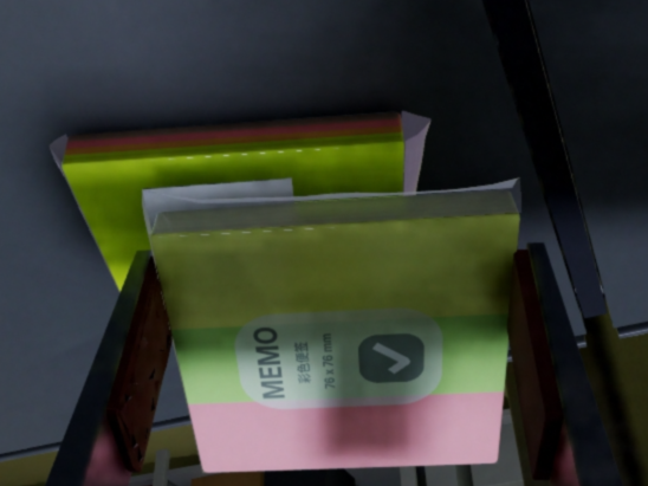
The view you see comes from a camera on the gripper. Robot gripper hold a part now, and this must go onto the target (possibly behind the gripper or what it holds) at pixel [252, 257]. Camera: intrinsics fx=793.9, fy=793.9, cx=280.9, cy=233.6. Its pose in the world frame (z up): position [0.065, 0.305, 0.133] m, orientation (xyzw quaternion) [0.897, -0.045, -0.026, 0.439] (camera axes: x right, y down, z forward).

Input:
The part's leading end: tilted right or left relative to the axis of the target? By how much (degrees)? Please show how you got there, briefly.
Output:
Leading end at [336, 332]
10 mm back along its center line: [337, 361]
If it were straight, that would be at [338, 368]
The difference has a component of 1.0 px left
At about 4.23 px/mm, that's 1.0 / 4.23 = 0.2 mm
Its tail end leans asin(0.2 / 10) = 1° that way, so its leading end points right
Answer: right, 1 deg

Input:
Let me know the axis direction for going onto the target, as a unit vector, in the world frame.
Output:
[0.00, 0.00, -1.00]

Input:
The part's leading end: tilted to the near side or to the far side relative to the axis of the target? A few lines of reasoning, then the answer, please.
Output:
If it were straight, the part would be seen about 59° from end-on
It's seen about 42° from end-on
Its tail end leans 59 - 42 = 17° to the near side, so its leading end points to the far side
Answer: far side

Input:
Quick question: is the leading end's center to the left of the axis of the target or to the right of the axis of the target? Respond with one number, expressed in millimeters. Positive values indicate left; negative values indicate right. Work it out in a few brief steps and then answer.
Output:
Leading end at [336, 332], target at [252, 257]
Gap along the axis ≈ 21.1 mm
Pushed straight on, it lands at [333, 262]
Its miss has a component of 80.9 px right
Scale that way ≈ 3.83 px/mm
Offset = 80.9 / 3.83 = 21.1 mm
Answer: -21.1

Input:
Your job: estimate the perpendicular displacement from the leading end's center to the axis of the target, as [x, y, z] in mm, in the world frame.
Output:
[-20.8, 4.5, 0.0]

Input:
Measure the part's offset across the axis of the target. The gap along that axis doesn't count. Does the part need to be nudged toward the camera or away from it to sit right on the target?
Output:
Toward it

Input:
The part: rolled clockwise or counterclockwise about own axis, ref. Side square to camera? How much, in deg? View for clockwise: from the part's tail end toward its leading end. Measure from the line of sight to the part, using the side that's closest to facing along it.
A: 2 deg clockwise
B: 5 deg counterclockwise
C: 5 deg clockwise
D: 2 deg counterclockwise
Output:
D

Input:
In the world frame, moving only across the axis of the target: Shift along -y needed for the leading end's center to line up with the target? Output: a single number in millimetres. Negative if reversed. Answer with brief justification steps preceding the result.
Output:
Move right ≈ -21.1 mm, along [1.00, -0.09, 0.00]
Move to the far side ≈ -2.6 mm, along [-0.09, -1.00, 0.00]
y: -21.1 × -0.09 + -2.6 × -1.0 = 4.5 mm
Answer: -4.5

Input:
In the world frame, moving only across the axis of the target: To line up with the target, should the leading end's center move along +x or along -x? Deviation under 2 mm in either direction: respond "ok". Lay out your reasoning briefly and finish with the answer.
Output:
Move right ≈ -21.1 mm, along [1.00, -0.09, 0.00]
Move to the far side ≈ -2.6 mm, along [-0.09, -1.00, 0.00]
x: -21.1 × 1.0 + -2.6 × -0.09 = -20.9 mm
Answer: -x

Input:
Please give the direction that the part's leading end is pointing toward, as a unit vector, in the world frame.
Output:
[0.00, -0.30, -0.95]
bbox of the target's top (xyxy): [54, 140, 411, 340]
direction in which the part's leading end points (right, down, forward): [0.03, -0.57, 0.82]
